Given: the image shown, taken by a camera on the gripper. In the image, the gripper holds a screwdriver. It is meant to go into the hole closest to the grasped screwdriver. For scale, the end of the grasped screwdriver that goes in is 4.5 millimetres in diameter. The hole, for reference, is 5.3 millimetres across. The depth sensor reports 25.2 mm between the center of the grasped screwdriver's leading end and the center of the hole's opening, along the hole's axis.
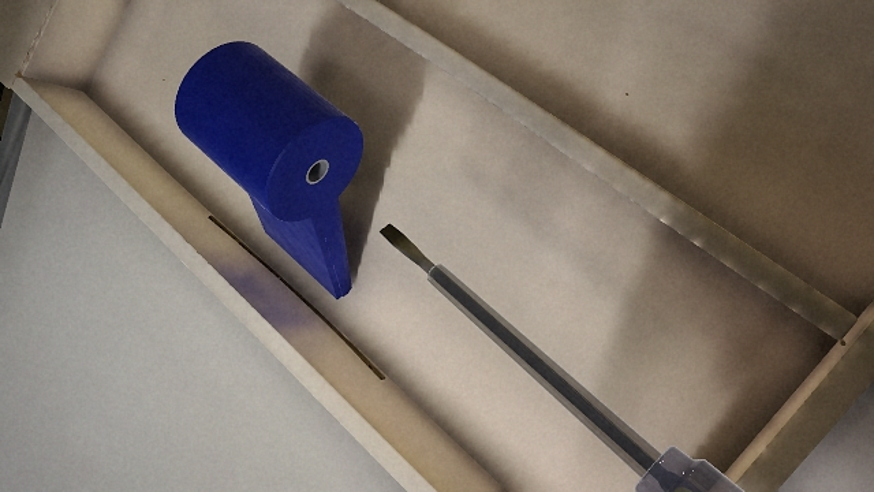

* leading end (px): (384, 227)
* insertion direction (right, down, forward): [-0.71, -0.59, 0.39]
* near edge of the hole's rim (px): (312, 167)
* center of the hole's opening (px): (317, 171)
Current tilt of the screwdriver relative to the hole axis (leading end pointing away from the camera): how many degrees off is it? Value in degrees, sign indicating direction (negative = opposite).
2
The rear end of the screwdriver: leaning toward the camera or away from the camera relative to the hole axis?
toward
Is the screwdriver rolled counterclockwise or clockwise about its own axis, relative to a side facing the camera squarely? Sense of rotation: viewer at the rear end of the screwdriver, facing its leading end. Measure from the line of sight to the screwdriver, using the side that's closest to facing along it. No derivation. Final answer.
clockwise
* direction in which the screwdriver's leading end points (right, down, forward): [-0.69, -0.60, 0.42]
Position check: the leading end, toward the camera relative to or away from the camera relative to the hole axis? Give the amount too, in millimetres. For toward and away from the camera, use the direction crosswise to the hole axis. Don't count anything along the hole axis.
toward, 7.0 mm
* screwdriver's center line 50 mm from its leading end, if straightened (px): (582, 394)
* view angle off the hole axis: 56 degrees
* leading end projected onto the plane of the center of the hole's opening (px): (303, 159)
